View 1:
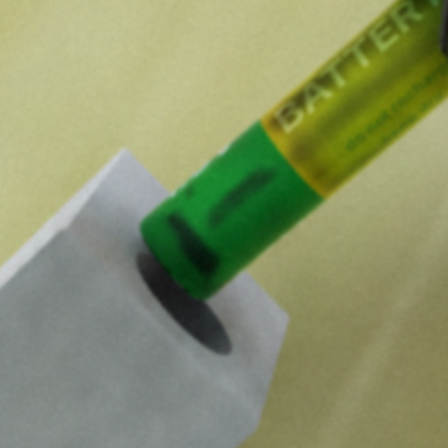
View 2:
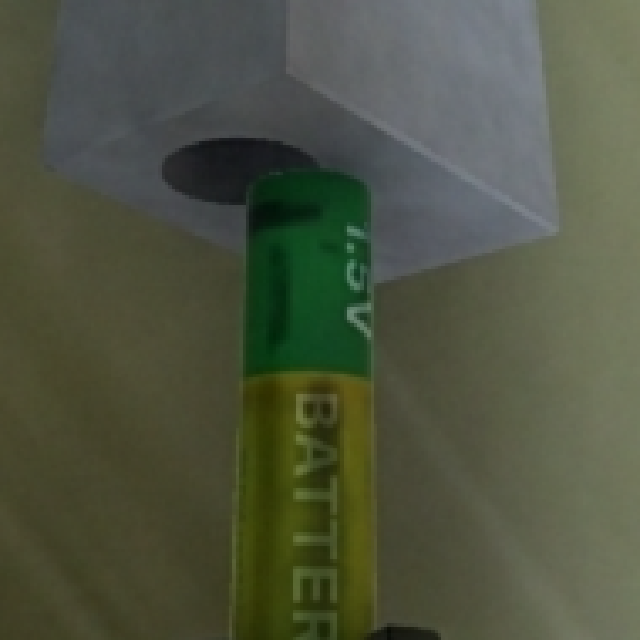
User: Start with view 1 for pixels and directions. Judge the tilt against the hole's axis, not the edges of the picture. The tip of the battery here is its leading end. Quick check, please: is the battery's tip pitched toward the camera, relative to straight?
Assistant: Yes
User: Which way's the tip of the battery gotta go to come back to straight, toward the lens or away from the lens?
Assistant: Away
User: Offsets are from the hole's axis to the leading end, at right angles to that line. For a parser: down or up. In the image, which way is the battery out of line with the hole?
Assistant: up
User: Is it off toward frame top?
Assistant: Yes
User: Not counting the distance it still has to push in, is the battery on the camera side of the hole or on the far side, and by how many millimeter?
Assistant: On the far side, 4.4 mm.
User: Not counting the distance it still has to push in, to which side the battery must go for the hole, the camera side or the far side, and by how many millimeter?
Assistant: To the camera side, 4.4 mm.
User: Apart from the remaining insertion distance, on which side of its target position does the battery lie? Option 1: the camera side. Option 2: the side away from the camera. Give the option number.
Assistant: 2
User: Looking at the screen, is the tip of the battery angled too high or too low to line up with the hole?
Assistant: Too high
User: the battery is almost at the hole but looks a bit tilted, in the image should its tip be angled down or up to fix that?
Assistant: its tip should be angled down.
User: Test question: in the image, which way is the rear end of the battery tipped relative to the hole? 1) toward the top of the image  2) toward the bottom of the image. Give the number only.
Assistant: 2
